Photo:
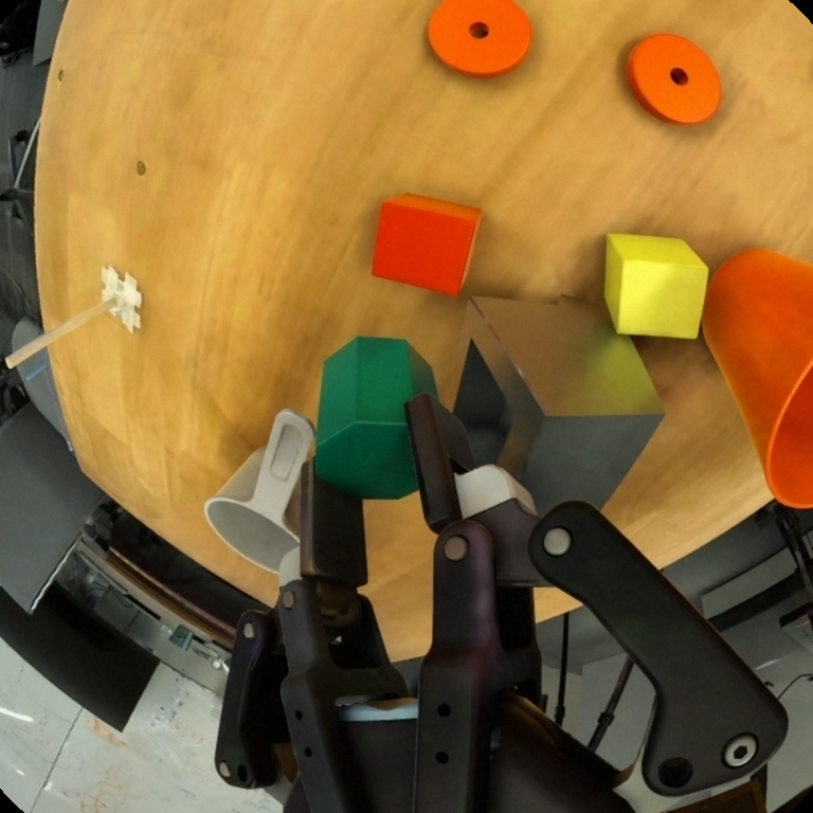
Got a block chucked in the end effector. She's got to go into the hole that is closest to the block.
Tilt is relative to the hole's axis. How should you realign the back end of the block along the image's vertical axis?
Tilt it down
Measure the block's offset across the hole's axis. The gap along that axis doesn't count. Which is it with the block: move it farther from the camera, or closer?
Move it closer to the camera, 2.0 mm.
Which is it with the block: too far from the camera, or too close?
Too far from the camera, 2.0 mm.
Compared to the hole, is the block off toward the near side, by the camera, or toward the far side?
Toward the far side, 2.0 mm.
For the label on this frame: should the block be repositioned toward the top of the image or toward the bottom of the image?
Bottom
